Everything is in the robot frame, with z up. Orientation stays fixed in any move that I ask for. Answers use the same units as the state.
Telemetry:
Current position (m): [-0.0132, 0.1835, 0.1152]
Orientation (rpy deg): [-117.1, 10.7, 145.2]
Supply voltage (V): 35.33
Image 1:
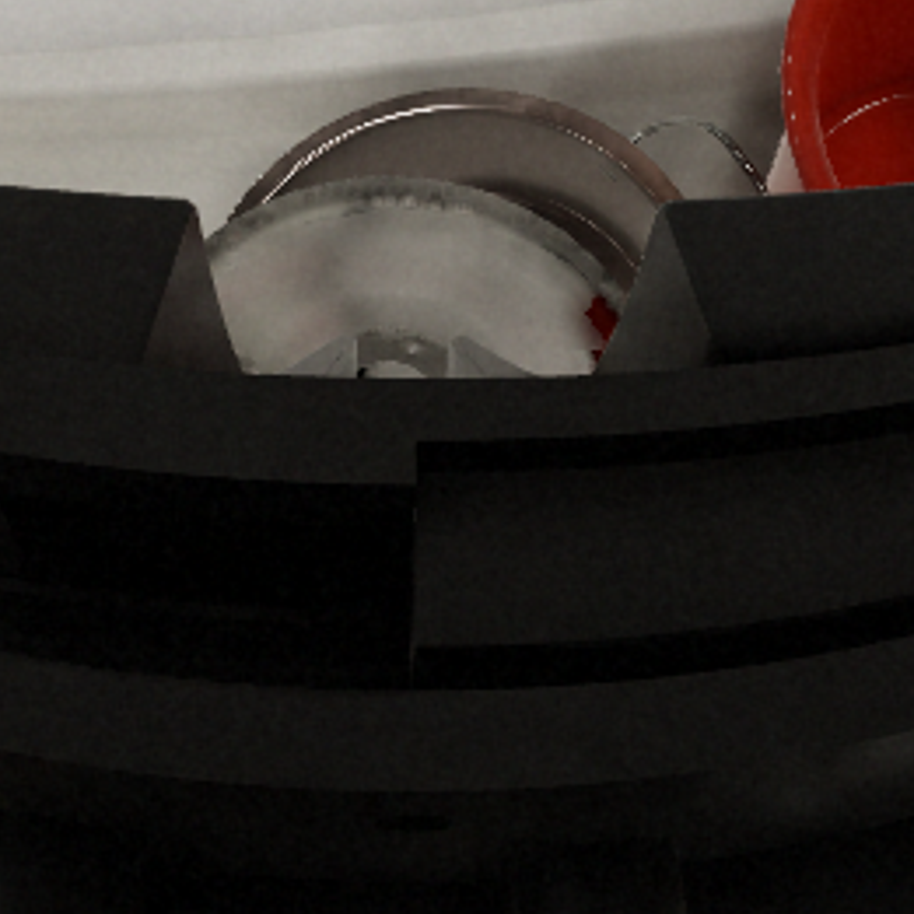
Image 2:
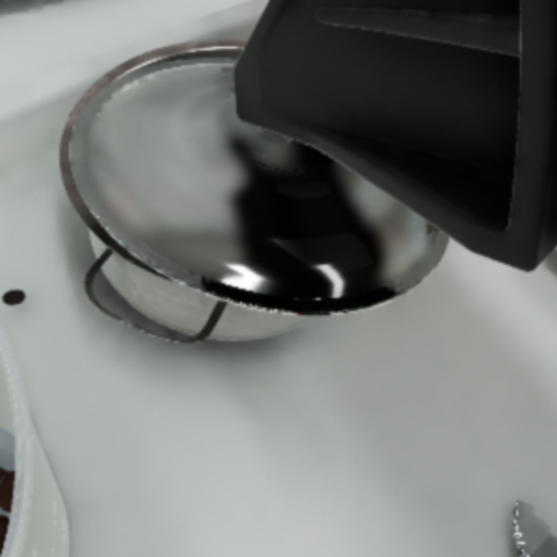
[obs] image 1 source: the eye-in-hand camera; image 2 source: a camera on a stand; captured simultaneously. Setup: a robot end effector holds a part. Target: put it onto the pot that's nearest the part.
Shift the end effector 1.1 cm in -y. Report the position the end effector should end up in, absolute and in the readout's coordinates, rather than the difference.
[-0.0132, 0.1725, 0.1152]

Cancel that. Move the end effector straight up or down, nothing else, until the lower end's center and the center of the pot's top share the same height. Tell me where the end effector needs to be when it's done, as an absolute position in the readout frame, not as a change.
[-0.0132, 0.1835, 0.1000]
